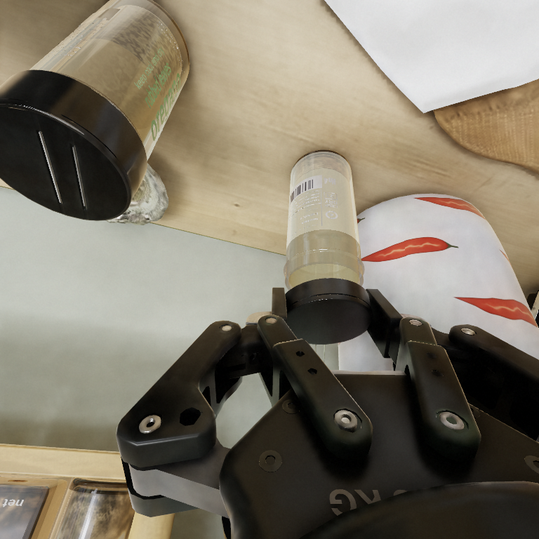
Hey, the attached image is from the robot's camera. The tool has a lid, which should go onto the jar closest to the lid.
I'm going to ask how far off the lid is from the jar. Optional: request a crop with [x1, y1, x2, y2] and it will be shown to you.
[260, 230, 400, 370]
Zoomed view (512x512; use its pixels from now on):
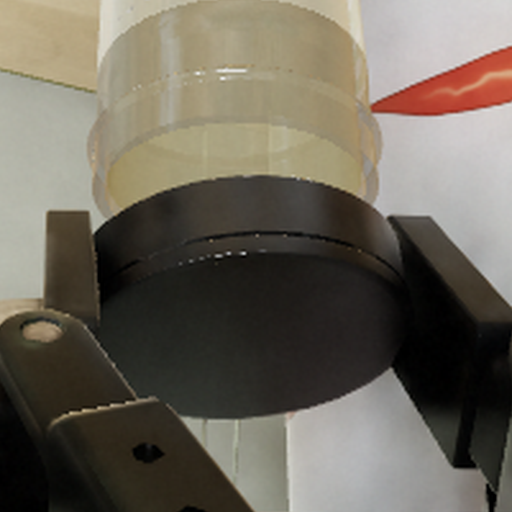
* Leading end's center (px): (233, 274)
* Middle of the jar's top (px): (232, 194)
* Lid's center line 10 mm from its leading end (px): (240, 329)
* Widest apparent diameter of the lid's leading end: 325 px
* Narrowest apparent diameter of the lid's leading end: 177 px
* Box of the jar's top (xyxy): [90, 114, 377, 258]
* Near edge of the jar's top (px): (229, 114)
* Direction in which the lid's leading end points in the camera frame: [0.01, -0.76, 0.65]
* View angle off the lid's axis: 57.3°
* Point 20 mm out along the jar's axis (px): (235, 309)
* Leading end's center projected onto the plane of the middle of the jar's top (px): (231, 205)
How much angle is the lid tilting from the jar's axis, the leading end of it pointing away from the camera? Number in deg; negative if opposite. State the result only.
7.0
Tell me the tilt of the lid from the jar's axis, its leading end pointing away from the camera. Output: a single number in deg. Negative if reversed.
7.0
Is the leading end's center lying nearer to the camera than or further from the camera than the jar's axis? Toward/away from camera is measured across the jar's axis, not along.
Further
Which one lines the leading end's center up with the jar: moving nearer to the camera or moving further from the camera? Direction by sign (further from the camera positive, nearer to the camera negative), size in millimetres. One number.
-3.4
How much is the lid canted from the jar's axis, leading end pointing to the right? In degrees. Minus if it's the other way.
-5.4
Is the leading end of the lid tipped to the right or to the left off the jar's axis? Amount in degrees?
Left, 5.4°
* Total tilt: 8.8°
